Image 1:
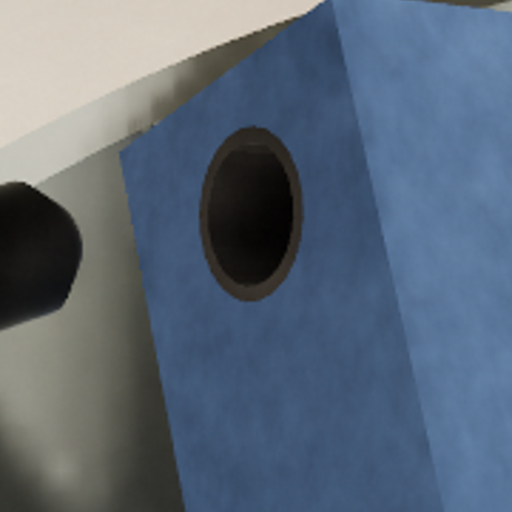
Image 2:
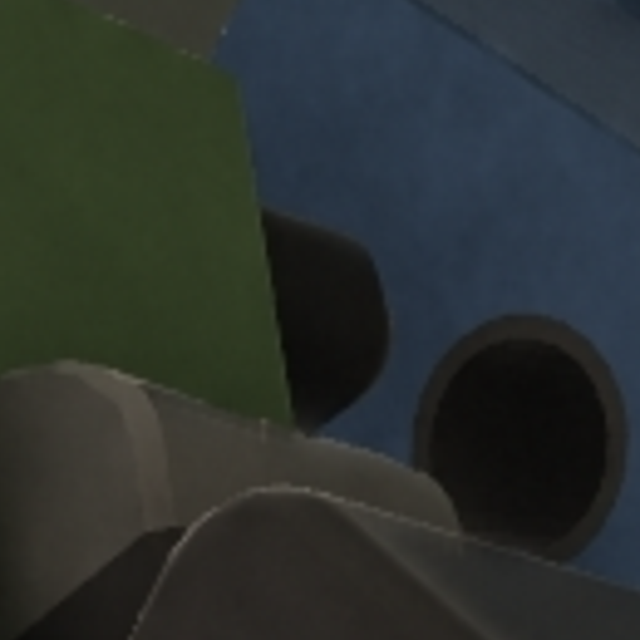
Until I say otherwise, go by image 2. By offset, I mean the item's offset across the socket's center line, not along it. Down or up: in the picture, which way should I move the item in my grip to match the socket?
down

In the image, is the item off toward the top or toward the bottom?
Top

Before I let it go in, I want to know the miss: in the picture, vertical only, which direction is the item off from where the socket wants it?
Up

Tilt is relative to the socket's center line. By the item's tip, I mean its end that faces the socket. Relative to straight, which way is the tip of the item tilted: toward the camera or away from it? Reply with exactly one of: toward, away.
toward

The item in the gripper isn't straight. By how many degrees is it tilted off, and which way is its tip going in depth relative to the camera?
14°, tip toward the camera

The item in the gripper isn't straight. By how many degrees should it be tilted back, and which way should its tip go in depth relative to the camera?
14°, tip away from the camera

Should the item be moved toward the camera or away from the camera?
away from the camera

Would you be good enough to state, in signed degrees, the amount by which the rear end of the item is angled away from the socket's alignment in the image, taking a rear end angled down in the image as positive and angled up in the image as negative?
-8°

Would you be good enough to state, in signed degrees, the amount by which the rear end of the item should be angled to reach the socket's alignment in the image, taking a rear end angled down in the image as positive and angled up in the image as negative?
+8°
